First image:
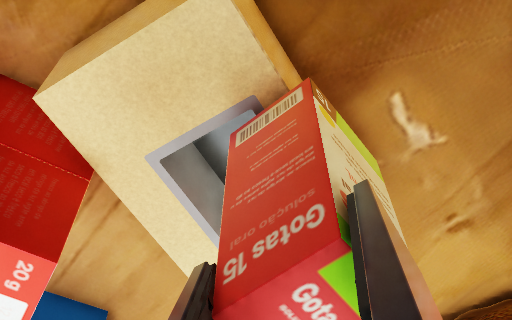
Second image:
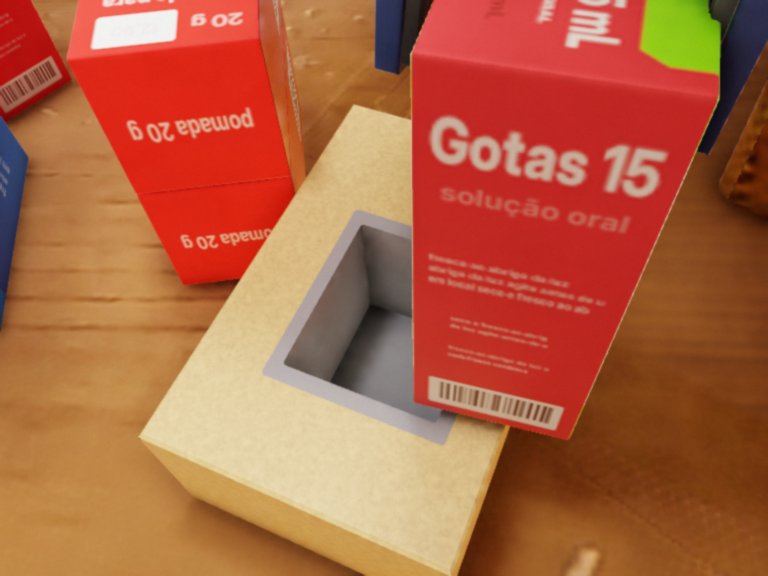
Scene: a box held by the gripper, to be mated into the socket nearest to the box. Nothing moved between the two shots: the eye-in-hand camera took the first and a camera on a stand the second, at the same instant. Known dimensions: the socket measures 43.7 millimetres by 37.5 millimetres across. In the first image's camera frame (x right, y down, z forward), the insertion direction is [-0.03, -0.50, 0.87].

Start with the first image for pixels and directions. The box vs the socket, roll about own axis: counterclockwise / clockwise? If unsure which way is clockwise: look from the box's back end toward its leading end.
counterclockwise
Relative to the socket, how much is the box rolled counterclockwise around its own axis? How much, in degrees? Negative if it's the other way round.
7.5
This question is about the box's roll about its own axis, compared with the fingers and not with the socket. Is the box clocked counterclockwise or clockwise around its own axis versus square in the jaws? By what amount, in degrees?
counterclockwise, 7.1 deg
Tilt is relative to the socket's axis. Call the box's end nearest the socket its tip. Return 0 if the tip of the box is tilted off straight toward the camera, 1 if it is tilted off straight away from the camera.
1
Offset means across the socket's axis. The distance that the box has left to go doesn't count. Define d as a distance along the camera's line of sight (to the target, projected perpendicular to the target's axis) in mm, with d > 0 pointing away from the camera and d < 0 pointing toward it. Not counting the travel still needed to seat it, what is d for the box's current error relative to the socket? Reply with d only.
-12.4
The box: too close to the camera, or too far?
Too close
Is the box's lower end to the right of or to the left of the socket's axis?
right
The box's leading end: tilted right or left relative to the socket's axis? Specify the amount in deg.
right, 1.8 deg
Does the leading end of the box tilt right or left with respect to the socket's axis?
right
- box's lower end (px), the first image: (304, 147)
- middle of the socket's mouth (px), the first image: (238, 181)
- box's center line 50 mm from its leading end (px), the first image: (316, 233)
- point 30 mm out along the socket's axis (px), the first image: (238, 233)
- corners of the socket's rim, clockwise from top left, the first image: (158, 160), (251, 108), (314, 202), (226, 246)
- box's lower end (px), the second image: (506, 344)
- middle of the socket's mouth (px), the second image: (395, 314)
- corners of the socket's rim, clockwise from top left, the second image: (361, 223), (500, 268), (435, 423), (282, 364)
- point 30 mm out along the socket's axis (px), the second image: (390, 237)
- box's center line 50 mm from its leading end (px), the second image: (537, 189)
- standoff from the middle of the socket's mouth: 2.4 mm
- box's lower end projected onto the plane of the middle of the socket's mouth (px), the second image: (504, 349)
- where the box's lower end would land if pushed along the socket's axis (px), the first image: (303, 144)
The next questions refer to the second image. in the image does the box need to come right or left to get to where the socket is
left
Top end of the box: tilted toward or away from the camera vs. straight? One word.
away
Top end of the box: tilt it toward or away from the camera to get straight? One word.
toward
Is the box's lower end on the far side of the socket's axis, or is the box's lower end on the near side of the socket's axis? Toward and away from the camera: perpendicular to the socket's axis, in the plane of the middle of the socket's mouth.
near side
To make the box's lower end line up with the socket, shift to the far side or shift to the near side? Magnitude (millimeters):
far side, 6.9 mm
